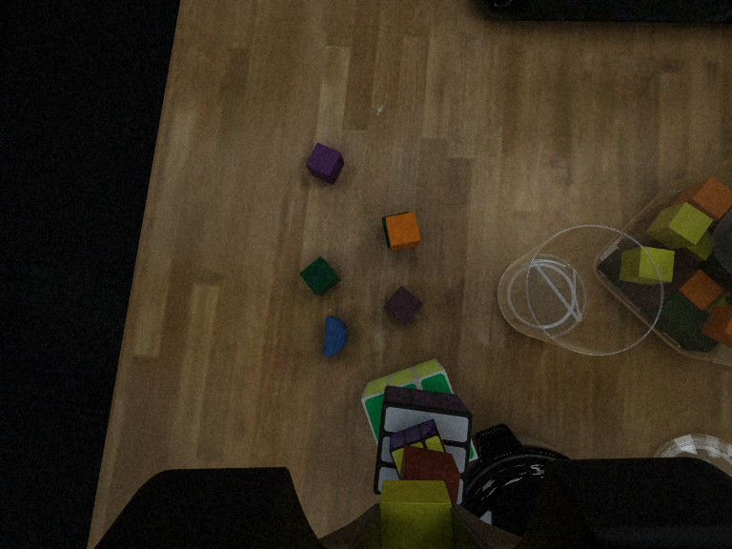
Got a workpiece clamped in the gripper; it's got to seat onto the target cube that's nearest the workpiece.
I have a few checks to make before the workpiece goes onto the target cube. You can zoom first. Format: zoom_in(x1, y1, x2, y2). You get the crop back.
zoom_in(330, 389, 490, 549)
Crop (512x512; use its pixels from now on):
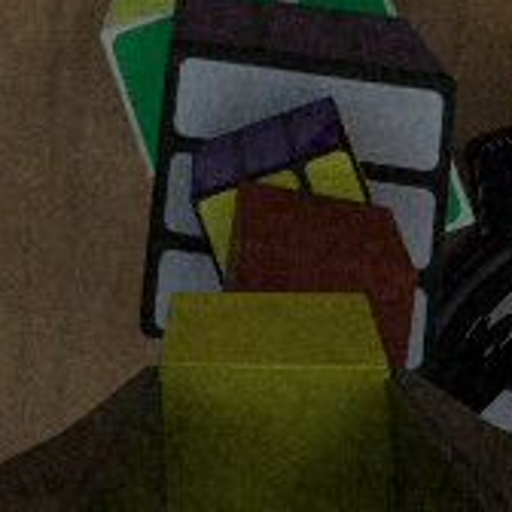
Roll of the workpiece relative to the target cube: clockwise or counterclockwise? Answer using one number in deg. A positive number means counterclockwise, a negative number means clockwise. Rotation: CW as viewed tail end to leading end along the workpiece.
11
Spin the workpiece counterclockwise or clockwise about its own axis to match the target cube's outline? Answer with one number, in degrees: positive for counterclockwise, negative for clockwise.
-11
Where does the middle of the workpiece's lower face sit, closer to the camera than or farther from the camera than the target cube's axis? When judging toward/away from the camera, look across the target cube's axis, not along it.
closer
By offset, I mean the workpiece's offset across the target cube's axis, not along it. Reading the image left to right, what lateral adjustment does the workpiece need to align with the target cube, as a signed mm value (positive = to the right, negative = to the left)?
+7.0 mm
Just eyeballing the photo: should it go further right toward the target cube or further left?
It should go further right.
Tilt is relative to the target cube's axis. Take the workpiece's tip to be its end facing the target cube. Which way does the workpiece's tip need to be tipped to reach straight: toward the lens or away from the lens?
Toward the lens, by 7°.
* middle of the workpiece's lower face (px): [272, 400]
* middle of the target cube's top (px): [317, 347]
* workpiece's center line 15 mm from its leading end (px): [276, 453]
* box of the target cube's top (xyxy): [215, 237, 419, 461]
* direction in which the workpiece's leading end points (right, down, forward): [0.10, 0.22, 0.97]
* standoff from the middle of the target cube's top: 17.9 mm
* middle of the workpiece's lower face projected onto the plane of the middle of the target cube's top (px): [266, 333]
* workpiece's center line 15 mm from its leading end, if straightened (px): [278, 469]
